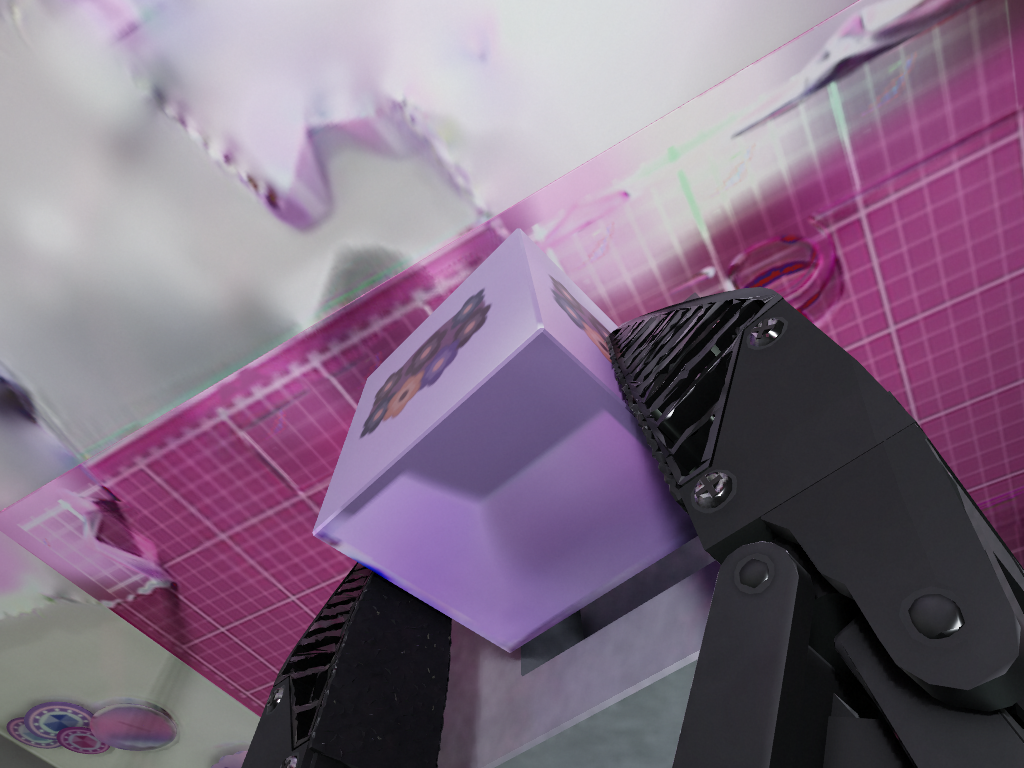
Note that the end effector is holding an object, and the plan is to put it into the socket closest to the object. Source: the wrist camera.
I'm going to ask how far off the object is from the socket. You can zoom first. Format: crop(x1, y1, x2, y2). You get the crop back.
crop(250, 158, 860, 768)
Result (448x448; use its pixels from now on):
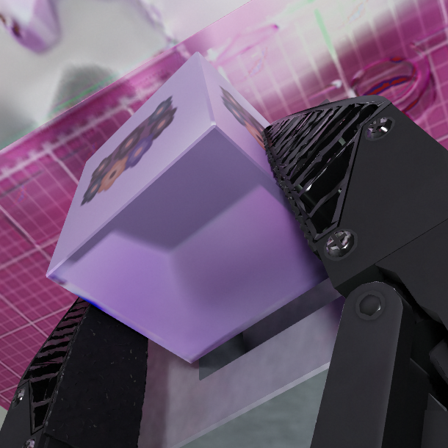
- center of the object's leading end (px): [250, 246]
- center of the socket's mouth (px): [264, 255]
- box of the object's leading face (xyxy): [185, 151, 360, 366]
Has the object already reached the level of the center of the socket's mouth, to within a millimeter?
no
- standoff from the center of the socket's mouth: 7.1 mm
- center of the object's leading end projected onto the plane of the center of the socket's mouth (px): [262, 257]
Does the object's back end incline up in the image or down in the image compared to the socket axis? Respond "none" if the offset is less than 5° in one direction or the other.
none
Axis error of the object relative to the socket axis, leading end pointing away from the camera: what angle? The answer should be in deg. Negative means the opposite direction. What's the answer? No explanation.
3
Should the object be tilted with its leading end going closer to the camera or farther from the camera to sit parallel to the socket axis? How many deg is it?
closer, 3°
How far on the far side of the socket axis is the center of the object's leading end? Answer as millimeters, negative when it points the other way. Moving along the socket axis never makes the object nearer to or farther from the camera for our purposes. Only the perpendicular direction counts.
0.3
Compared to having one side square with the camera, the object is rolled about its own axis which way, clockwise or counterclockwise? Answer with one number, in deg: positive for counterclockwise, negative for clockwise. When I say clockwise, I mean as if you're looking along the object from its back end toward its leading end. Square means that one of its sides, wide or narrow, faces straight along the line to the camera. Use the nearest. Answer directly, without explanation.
-25
